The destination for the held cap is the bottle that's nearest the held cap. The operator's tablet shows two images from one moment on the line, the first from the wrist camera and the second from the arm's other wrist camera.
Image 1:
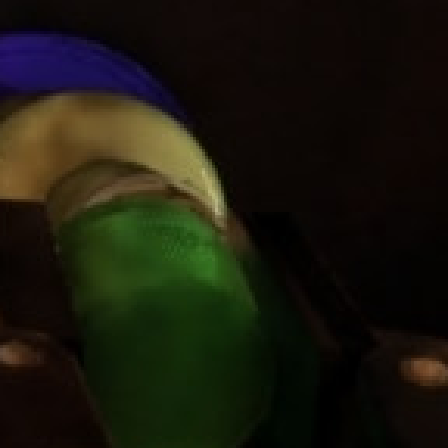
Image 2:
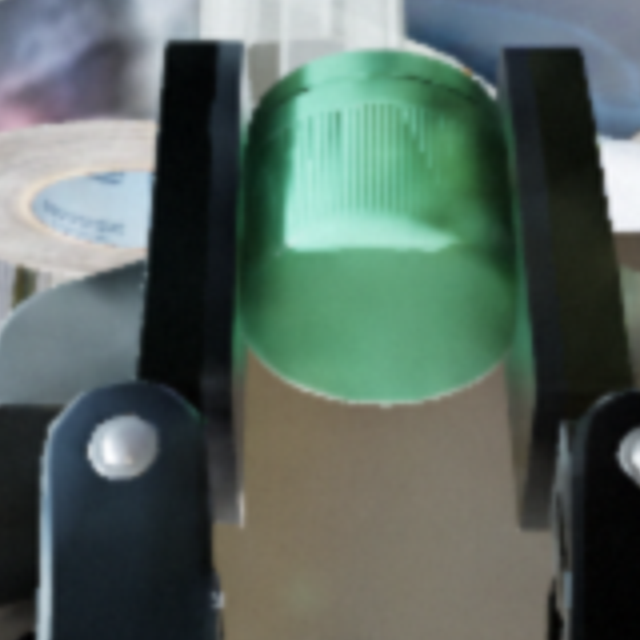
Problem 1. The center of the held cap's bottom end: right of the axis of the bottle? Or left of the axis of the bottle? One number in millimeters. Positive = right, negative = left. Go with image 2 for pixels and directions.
7.0
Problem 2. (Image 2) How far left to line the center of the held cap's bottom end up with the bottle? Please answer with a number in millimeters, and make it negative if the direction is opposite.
7.0
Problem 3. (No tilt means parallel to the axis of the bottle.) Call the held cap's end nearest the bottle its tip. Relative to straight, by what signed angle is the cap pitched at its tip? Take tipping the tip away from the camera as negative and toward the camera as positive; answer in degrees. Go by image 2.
-21.7°
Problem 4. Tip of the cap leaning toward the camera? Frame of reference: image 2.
No
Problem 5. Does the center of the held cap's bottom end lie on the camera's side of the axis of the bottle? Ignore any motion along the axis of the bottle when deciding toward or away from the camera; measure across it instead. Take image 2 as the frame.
Yes
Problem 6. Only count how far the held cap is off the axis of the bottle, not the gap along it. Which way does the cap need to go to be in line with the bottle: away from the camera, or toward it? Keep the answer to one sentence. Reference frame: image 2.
It needs to go away from the camera.
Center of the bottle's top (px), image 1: (175, 273)
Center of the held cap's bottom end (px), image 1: (132, 286)
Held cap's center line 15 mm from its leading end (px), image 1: (154, 353)
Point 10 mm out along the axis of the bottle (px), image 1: (193, 284)
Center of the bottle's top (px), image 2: (304, 76)
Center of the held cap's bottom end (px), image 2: (376, 143)
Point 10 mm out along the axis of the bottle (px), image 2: (303, 173)
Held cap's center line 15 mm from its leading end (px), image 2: (379, 267)
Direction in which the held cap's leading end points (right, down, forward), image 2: [0.03, -0.62, 0.78]
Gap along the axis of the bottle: 7.2 mm
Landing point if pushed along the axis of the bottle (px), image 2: (375, 73)
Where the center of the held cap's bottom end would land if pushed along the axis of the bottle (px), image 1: (121, 278)
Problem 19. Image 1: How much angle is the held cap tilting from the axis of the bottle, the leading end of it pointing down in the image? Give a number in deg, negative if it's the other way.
-21.7
